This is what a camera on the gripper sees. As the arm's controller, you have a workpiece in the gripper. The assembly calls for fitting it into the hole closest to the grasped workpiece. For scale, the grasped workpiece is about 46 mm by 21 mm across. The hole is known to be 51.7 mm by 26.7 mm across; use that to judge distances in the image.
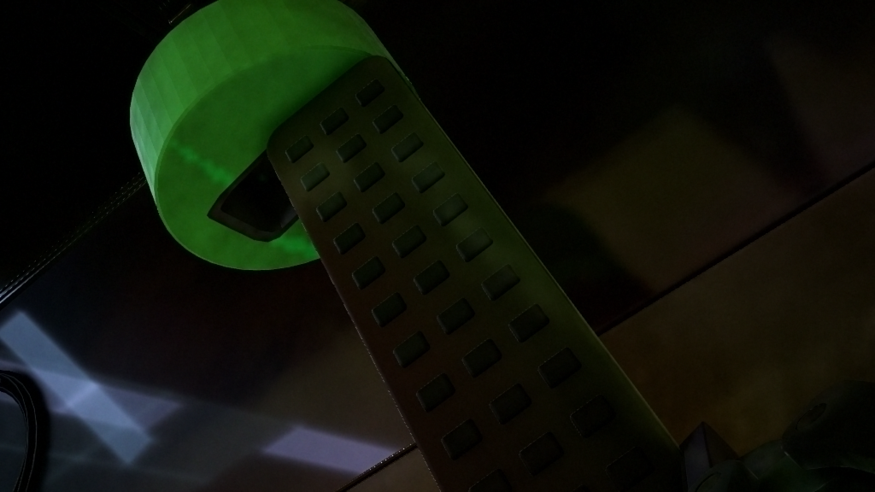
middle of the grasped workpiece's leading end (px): (333, 110)
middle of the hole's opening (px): (299, 169)
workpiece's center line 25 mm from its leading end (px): (364, 159)
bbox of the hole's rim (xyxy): [215, 94, 380, 237]
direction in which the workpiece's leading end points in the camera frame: [-0.43, -0.67, 0.61]
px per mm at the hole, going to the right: 3.1
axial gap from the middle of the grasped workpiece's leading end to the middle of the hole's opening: 1.7 mm
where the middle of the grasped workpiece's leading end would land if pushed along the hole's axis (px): (331, 106)
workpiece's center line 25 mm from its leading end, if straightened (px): (364, 160)
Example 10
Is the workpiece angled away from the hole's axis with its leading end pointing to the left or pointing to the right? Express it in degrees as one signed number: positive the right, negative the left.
0
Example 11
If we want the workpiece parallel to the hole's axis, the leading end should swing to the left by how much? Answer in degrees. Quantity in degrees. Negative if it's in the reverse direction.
0
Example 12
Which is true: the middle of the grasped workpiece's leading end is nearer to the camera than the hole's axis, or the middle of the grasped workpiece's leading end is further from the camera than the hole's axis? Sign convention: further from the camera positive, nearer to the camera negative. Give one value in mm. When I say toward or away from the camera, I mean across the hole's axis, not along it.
-16.6
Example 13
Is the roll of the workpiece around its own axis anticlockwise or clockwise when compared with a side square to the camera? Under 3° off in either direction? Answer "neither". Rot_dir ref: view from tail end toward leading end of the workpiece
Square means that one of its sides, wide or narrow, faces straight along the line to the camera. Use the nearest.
anticlockwise
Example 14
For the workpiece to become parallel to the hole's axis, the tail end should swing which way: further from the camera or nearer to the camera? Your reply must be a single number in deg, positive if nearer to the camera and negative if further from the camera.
-1
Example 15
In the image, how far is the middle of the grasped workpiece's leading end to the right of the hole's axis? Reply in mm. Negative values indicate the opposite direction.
18.6
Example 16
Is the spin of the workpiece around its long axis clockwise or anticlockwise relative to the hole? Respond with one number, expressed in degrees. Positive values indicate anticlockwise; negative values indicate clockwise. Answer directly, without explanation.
-8
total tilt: 1°
